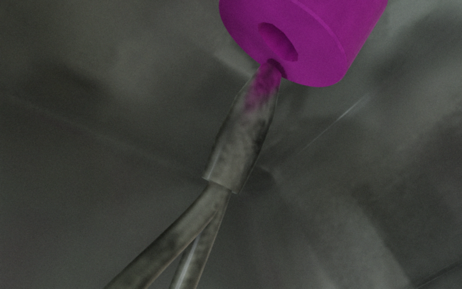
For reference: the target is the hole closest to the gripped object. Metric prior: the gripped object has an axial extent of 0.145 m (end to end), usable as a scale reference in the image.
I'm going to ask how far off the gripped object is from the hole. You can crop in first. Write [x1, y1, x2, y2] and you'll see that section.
[120, 0, 390, 270]
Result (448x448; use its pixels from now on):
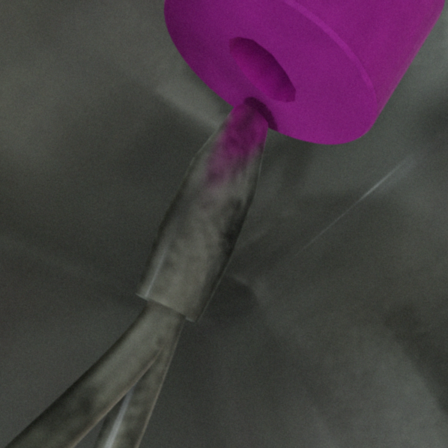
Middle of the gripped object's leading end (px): (252, 116)
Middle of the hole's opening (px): (262, 71)
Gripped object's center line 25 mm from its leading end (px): (192, 253)
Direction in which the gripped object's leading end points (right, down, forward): [0.40, -0.90, 0.19]
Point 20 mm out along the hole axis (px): (190, 180)
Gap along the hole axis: 0.0029 m
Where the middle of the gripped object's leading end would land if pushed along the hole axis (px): (261, 102)
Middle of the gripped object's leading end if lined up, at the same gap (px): (252, 86)
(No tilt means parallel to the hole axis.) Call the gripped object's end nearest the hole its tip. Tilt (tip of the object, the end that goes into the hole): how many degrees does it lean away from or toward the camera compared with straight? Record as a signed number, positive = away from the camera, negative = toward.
3°
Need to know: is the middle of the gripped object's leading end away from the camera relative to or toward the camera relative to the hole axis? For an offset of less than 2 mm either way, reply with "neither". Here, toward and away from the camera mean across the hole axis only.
Away
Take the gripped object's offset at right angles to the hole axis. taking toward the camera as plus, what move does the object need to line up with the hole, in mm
+9.3 mm
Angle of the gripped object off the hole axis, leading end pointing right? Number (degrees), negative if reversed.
-9
